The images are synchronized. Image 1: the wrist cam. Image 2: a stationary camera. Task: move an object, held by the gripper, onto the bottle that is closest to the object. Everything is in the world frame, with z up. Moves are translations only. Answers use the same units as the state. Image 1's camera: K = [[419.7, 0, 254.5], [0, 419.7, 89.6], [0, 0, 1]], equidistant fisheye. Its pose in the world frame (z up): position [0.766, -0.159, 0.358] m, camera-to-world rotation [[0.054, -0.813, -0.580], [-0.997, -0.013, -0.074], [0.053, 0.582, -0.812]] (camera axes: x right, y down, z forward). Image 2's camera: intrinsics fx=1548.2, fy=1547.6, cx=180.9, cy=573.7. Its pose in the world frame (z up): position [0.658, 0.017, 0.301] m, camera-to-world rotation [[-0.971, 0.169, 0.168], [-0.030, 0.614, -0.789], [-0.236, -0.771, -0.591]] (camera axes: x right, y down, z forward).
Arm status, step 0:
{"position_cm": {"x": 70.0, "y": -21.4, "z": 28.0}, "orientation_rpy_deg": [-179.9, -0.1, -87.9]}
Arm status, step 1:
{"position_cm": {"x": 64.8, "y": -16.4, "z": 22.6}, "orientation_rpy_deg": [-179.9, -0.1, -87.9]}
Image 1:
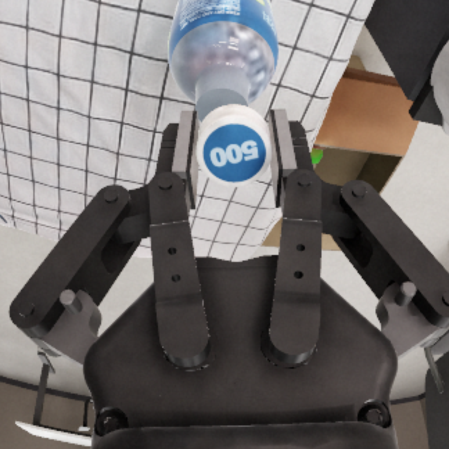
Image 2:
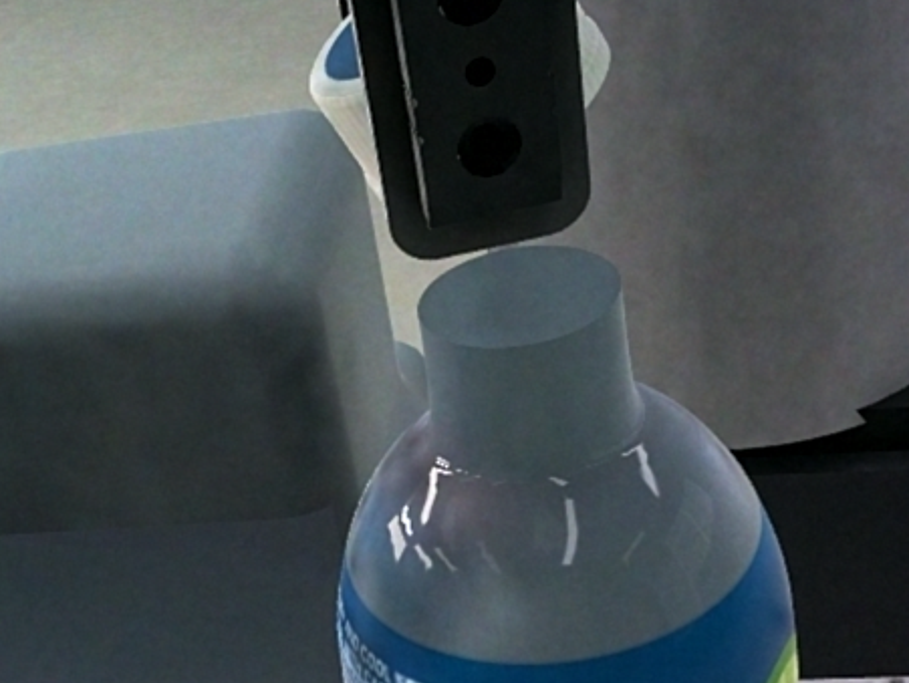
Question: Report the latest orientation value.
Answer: [-179.9, -0.1, -87.9]
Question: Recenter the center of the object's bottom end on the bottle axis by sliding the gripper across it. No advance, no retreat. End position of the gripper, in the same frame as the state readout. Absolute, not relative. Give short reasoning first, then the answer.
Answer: Now at {"x": 64.8, "y": -16.4, "z": 22.6}
Move by {"x": 0.0, "y": 0.5, "z": 0.0}
x: 64.8 + 0.0 = 64.8
y: -16.4 + 0.5 = -15.9
z: 22.6 + 0.0 = 22.6
So: {"x": 64.8, "y": -15.9, "z": 22.6}
